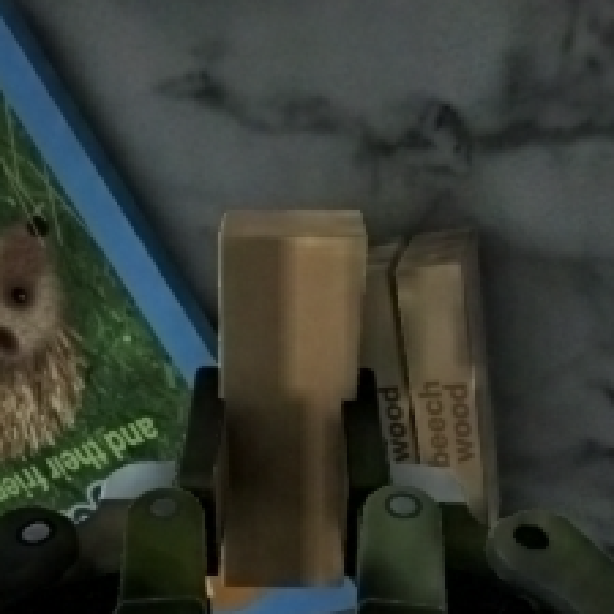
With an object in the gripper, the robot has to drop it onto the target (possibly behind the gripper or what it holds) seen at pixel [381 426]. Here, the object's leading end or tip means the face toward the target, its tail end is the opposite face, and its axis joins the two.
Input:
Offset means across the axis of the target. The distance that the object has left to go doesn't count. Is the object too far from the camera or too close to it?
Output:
Too close to the camera, by 14 mm.
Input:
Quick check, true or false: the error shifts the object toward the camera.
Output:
True
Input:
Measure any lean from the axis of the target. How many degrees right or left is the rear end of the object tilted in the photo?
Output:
14° right.
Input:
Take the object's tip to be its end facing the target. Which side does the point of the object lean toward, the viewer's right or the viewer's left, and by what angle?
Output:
The viewer's left, 14°
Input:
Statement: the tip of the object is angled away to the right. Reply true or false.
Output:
false
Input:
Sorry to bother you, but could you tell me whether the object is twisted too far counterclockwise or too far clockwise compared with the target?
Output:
Clockwise
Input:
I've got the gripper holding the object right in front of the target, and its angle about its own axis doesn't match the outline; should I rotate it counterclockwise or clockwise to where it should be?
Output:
Rotate it 13° counterclockwise.
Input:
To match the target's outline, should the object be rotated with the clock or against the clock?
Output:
against
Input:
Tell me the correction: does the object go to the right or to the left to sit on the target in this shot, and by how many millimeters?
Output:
To the right, 21 millimeters
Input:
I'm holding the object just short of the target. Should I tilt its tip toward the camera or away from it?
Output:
Toward the camera.
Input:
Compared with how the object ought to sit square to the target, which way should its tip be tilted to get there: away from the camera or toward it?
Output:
Toward it
